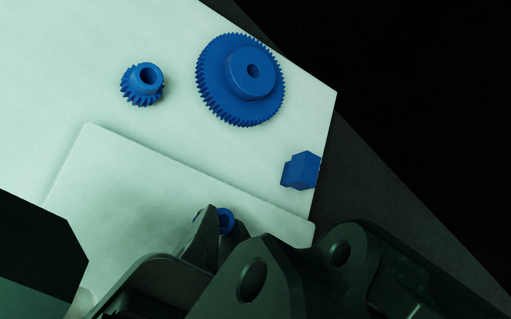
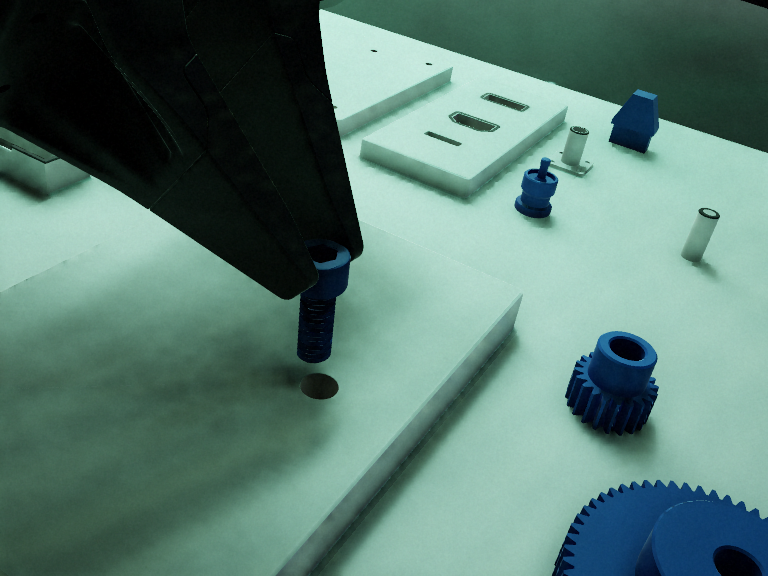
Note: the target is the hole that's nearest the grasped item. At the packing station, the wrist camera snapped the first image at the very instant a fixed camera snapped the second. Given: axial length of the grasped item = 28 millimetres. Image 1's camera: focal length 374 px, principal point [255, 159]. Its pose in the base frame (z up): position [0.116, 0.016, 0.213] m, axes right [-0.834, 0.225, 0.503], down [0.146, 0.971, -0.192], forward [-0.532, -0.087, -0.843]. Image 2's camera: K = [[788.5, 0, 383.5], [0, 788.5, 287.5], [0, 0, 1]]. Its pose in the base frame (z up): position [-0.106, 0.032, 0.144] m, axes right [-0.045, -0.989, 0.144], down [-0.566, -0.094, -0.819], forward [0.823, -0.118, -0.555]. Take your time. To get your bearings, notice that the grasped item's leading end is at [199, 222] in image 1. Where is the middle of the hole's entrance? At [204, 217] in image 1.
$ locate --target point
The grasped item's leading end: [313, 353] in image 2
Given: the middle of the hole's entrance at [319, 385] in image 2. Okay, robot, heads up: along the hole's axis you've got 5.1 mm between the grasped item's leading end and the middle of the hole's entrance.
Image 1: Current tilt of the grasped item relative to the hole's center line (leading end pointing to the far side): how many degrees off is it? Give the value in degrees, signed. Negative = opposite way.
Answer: -1
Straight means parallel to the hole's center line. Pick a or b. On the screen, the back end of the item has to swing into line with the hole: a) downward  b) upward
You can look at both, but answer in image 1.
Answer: b
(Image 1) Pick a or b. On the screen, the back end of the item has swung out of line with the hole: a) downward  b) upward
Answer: a
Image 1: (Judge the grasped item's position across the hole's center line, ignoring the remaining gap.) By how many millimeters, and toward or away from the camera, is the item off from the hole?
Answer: 5.4 mm toward the camera.
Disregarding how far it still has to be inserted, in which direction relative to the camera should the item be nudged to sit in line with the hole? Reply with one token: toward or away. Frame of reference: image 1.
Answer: away
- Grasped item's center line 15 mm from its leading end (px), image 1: [211, 221]
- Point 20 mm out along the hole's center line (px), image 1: [219, 214]
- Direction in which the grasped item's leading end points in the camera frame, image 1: [-0.52, 0.16, 0.84]
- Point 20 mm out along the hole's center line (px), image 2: [328, 318]
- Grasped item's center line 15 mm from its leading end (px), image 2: [317, 302]
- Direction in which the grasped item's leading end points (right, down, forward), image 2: [-0.11, 0.81, 0.57]
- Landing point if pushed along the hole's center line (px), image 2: [311, 369]
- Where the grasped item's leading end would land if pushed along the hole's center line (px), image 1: [195, 222]
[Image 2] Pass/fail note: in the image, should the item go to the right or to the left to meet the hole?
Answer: To the right
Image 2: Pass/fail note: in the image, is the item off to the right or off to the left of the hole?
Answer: Off to the left
